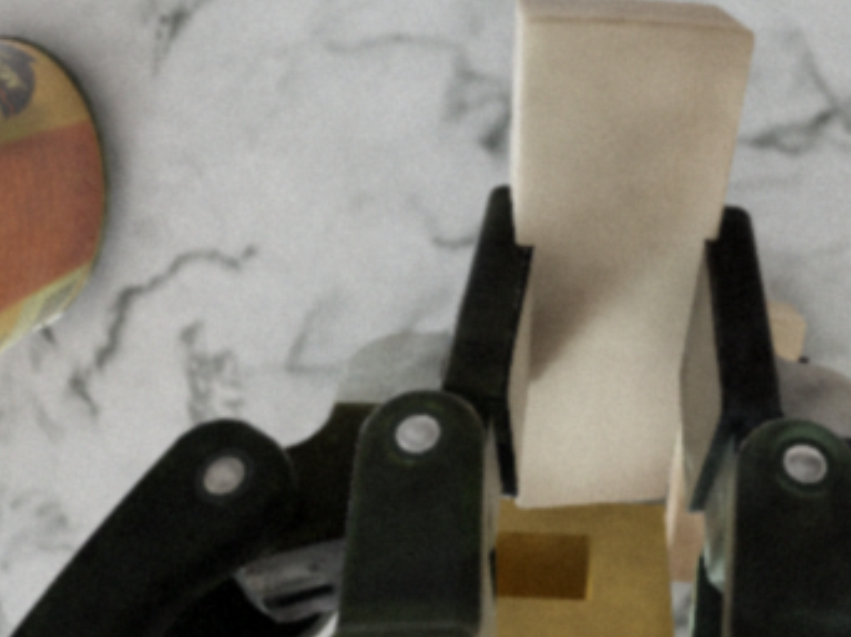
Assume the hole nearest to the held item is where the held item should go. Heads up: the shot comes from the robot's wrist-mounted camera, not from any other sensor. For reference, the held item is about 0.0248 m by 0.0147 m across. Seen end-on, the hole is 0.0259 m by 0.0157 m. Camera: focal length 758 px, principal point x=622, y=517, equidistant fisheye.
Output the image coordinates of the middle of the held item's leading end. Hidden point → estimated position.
x=586, y=473
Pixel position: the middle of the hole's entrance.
x=525, y=564
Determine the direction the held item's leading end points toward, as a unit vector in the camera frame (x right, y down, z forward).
[-0.10, 0.64, 0.76]
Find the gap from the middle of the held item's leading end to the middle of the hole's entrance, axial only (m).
0.0255 m
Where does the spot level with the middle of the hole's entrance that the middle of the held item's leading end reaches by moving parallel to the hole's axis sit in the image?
x=579, y=562
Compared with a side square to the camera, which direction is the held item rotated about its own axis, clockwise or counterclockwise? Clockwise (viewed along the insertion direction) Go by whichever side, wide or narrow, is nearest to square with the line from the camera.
counterclockwise
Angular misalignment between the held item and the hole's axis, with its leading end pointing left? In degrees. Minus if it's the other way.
0
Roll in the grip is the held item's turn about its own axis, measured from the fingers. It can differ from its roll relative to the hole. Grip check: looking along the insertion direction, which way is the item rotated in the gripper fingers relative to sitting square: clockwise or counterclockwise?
Counterclockwise
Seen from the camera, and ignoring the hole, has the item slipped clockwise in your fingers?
No
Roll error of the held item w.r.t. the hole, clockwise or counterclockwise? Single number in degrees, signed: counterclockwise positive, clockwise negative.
+9
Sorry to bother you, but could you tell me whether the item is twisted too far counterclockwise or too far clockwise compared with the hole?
Counterclockwise
